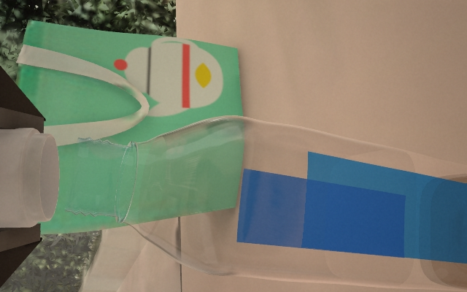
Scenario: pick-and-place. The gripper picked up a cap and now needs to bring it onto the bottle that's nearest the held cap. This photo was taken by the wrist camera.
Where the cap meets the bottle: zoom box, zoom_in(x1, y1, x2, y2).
zoom_in(0, 80, 180, 260)
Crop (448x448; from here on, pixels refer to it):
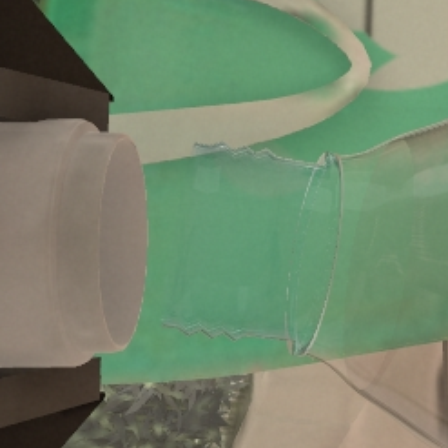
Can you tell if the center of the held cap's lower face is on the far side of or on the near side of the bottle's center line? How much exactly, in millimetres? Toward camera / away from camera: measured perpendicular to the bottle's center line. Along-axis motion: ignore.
Unclear from this view: somewhere between 6 mm to the near side and 9 mm to the far side. I'd look again from closer, or from another side.
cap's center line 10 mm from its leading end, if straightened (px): (43, 230)
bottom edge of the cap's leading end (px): (122, 352)
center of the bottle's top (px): (194, 235)
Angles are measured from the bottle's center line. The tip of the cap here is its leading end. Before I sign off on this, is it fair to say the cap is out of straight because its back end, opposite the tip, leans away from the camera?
Yes
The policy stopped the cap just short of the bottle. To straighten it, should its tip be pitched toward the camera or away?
Its tip should be pitched away from the camera.
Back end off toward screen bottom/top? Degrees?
Toward screen bottom, 8.8°
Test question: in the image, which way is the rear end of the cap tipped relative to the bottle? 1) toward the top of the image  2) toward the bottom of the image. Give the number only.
2
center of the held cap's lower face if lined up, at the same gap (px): (128, 226)
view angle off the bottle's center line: 86.1°
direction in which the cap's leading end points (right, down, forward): [0.98, 0.00, 0.18]
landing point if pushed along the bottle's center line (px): (192, 250)
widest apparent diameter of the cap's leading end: 219 px
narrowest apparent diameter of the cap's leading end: 52 px
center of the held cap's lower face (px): (125, 241)
